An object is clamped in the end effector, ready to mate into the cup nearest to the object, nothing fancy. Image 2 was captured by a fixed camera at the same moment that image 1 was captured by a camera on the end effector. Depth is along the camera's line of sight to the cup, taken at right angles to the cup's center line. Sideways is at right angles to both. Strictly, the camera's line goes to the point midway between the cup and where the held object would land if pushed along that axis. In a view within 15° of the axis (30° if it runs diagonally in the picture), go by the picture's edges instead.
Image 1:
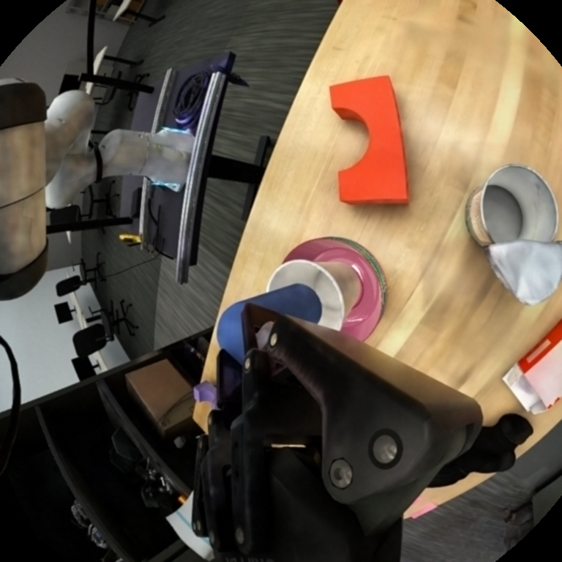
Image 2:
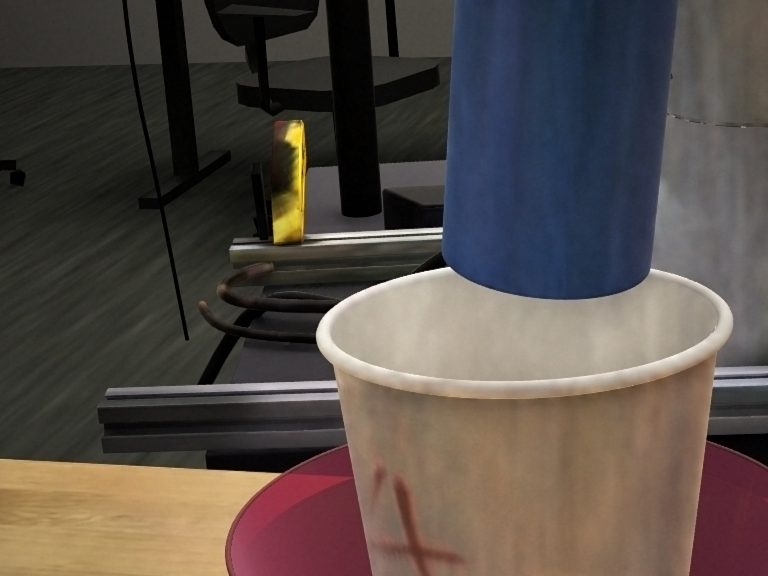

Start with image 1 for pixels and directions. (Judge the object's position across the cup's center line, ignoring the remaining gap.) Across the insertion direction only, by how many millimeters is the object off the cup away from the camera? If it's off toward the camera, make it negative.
-5.7 mm

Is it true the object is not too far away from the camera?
Yes

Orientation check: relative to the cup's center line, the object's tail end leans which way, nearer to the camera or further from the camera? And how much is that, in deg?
Nearer, 8 deg

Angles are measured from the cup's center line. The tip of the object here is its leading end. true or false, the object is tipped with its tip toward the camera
false
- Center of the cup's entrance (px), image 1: [301, 307]
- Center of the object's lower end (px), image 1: [299, 307]
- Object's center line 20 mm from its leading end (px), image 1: [288, 313]
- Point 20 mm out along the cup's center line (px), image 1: [289, 314]
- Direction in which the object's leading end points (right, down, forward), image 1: [0.45, -0.11, 0.88]
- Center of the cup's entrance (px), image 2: [522, 314]
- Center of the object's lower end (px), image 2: [545, 261]
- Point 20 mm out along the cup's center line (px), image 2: [519, 216]
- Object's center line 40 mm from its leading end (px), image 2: [565, 57]
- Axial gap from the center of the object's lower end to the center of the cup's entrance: 11.8 mm
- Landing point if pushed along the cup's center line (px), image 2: [547, 319]
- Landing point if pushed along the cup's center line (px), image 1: [305, 304]

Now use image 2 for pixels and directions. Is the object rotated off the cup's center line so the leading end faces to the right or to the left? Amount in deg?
Left, 6 deg
